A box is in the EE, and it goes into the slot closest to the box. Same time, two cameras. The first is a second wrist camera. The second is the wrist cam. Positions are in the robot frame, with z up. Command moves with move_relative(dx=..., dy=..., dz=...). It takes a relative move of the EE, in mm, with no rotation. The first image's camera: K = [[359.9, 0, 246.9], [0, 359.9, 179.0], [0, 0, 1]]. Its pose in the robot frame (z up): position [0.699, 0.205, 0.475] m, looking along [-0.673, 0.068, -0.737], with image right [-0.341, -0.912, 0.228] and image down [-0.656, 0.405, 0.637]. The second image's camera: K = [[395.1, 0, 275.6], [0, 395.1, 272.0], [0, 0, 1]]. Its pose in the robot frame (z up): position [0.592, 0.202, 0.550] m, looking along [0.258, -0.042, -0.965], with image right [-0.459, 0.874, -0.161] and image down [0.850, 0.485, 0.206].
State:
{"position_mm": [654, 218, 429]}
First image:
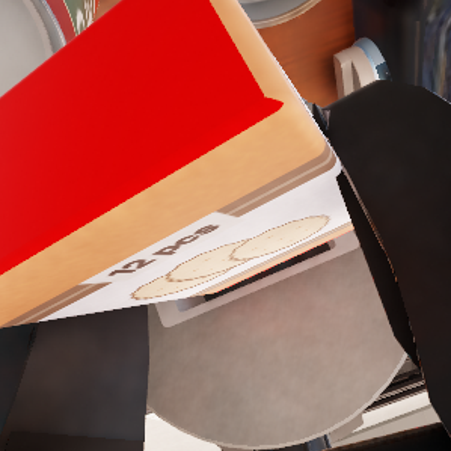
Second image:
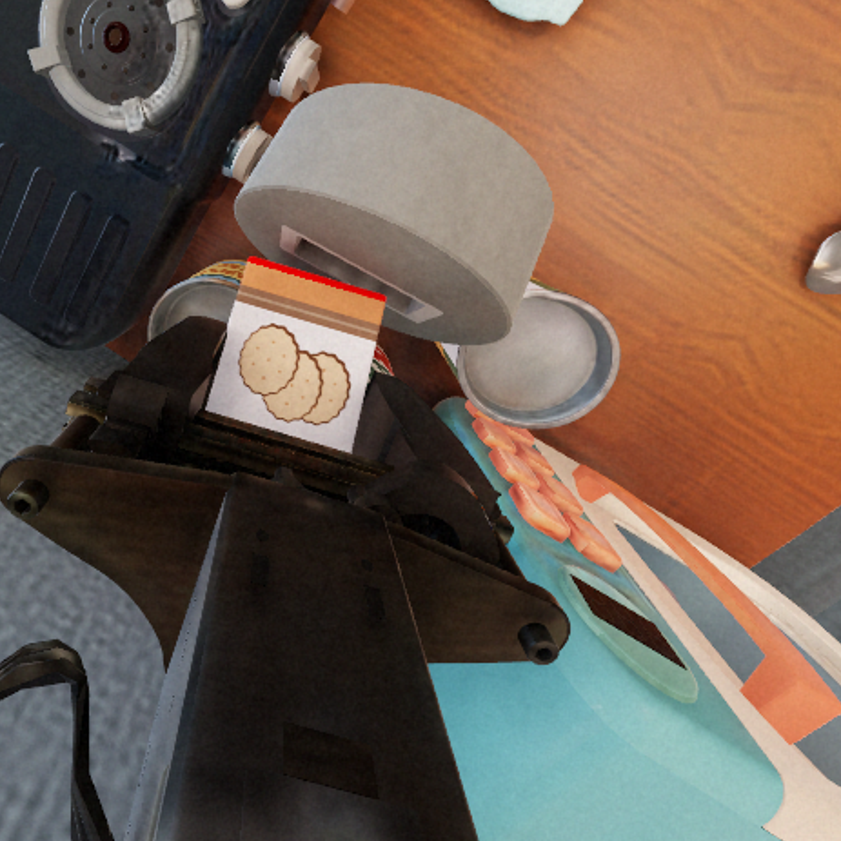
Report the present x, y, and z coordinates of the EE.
[654, 218, 429]
